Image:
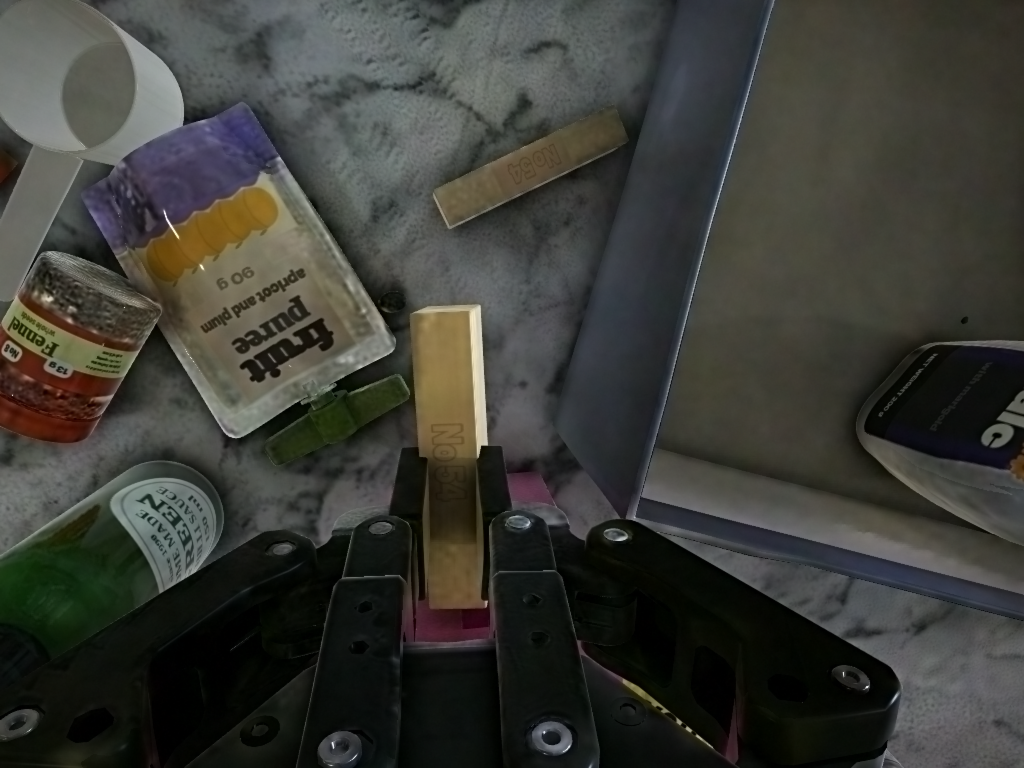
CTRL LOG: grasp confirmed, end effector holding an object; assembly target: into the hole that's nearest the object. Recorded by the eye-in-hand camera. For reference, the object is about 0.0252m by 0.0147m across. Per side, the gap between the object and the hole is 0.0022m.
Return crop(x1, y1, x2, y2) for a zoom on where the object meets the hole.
crop(230, 218, 780, 768)
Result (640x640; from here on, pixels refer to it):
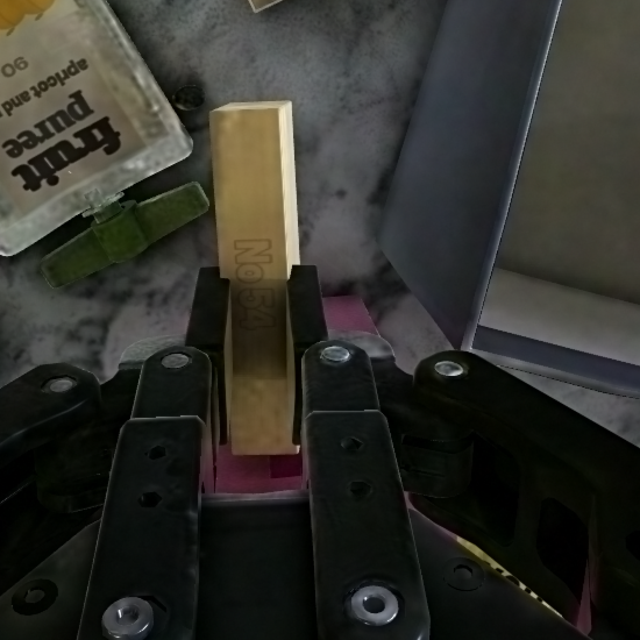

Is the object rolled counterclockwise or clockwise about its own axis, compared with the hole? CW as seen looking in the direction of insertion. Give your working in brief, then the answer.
Across its leading end, its midline runs from (240, 430) to (303, 429)
Matched to the hole, that would run from (240, 432) to (303, 426)
So it's rolled about 9° clockwise
Answer: clockwise

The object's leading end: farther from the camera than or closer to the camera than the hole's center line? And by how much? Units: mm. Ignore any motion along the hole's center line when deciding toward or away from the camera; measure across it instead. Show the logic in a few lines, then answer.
Leading end at (272, 429), hole at (307, 443)
Gap along the axis ≈ 5.6 mm
Pushed straight in, it lands at (273, 452)
Its miss has a component of 5.2 px closer to the camera
Scale that way ≈ 1.98 px/mm
Offset = 5.2 / 1.98 = 2.6 mm
Answer: closer, 2.6 mm

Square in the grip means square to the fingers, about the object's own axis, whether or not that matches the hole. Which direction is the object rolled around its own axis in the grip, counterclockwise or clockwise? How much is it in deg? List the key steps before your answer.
Across its leading end, its midline runs from (240, 430) to (303, 429)
Square in the fingers, that would run from (240, 432) to (303, 427)
So it's rolled about 8° clockwise
Answer: clockwise, 8 degrees

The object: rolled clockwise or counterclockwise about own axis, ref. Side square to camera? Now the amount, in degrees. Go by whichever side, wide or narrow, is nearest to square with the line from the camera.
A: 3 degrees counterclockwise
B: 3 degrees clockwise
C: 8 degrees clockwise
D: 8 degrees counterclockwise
C

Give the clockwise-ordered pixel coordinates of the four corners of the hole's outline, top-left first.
(265, 420), (339, 413), (355, 470), (269, 479)

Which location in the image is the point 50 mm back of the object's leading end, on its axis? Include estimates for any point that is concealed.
(259, 219)

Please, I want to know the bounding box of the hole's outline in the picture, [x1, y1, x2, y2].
[265, 413, 355, 479]

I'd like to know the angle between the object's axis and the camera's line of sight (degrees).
65 degrees

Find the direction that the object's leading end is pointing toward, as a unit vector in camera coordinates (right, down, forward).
[0.04, 0.98, 0.17]
